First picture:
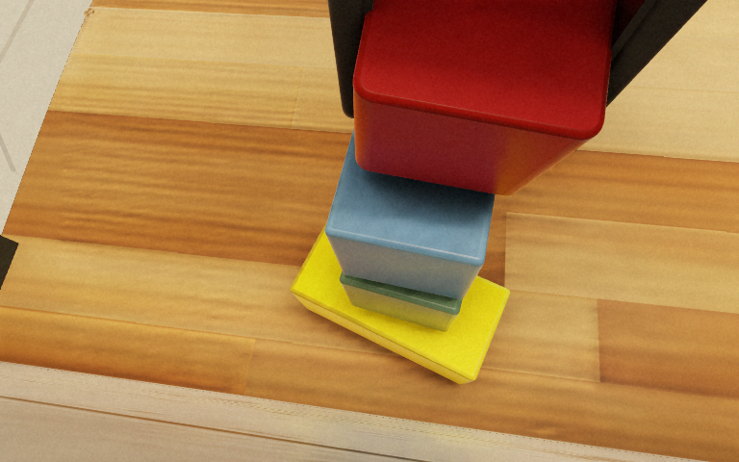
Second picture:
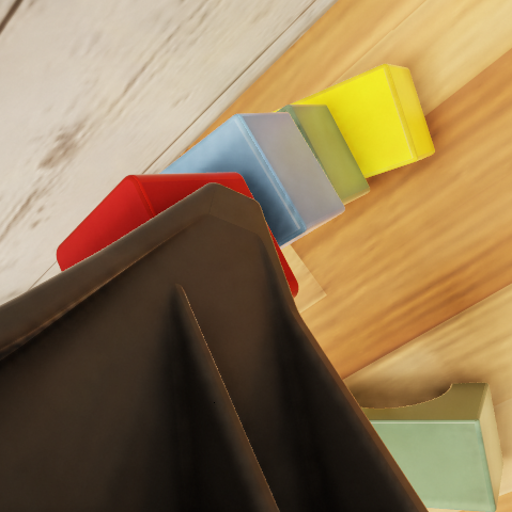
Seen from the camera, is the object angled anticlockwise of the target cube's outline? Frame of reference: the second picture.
Yes

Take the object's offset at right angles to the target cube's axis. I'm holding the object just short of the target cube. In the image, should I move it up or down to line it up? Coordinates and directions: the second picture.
up

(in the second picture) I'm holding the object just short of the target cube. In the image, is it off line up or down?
down

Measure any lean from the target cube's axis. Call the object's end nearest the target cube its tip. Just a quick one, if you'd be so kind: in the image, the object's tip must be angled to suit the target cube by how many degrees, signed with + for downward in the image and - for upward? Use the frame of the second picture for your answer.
-9°

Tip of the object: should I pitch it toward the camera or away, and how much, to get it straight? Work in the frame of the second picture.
Away, 9°

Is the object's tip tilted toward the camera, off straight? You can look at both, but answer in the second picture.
Yes.

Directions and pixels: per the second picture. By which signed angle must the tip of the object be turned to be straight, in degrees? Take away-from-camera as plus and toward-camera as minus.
+9°
